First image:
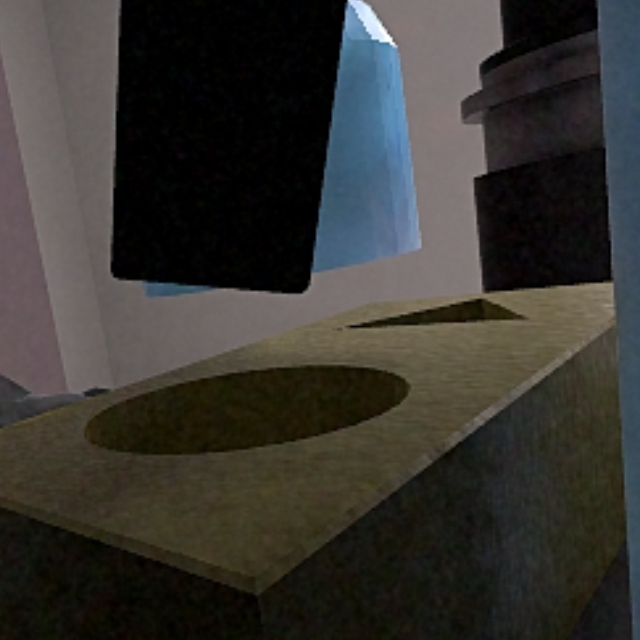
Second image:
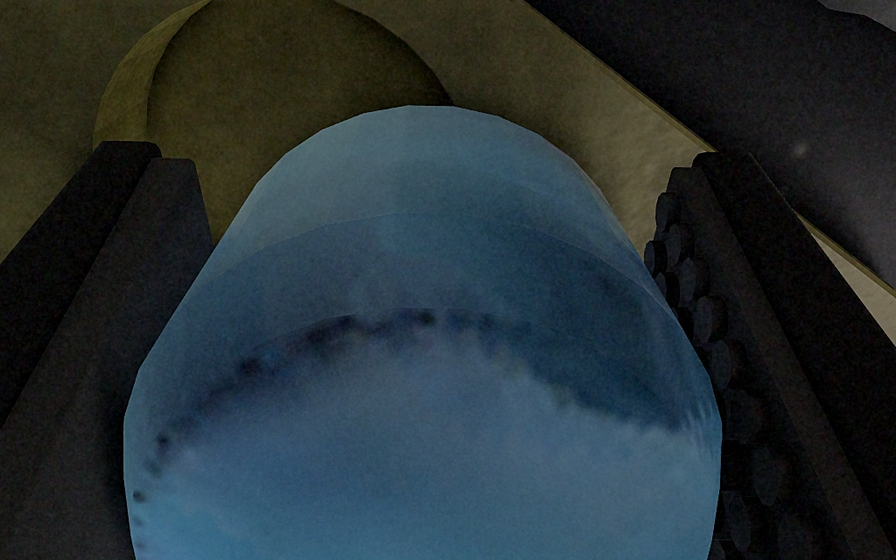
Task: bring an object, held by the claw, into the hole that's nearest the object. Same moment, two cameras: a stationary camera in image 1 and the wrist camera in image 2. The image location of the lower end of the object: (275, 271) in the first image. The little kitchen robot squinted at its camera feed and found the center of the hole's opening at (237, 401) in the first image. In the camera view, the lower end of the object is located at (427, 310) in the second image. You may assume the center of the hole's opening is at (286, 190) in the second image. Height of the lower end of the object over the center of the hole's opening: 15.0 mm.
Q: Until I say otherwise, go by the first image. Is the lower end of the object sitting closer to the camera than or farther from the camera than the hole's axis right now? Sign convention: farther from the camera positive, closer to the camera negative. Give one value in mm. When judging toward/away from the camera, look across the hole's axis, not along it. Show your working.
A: The first image: leading end at (275, 271), hole at (237, 401)
The second image: leading end at (427, 310), hole at (286, 190)
Let g be the gap along the axis, d the offset away from the first image's camera, and s the offset to the right in the first image
s ≈ 7.5 mm
In the first image it looks 17.9 mm out along the axis: 0.97 g + 0.23 d - 0.01 s = 17.9
In the second image it looks 16.5 mm across the axis (right is positive): 0.84 d + 0.54 s = 16.5
Solving: g = 15.0 mm, d = 14.8 mm
Final answer: 14.8
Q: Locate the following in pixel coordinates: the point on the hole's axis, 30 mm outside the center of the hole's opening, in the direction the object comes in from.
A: (200, 162)
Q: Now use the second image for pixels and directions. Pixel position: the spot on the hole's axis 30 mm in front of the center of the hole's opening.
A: (215, 331)
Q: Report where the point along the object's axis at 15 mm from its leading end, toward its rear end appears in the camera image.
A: (426, 404)
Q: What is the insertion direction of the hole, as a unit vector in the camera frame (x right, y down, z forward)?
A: [-0.03, -0.44, 0.90]
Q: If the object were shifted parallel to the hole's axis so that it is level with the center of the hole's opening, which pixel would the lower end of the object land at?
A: (427, 246)
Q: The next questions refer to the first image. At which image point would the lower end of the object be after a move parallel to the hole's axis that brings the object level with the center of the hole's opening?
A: (289, 371)
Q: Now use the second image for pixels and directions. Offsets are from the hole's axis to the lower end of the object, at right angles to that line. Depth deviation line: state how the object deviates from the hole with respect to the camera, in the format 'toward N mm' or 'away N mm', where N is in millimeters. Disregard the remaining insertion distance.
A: away 2.7 mm
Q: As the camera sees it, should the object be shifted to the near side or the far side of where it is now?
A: the near side
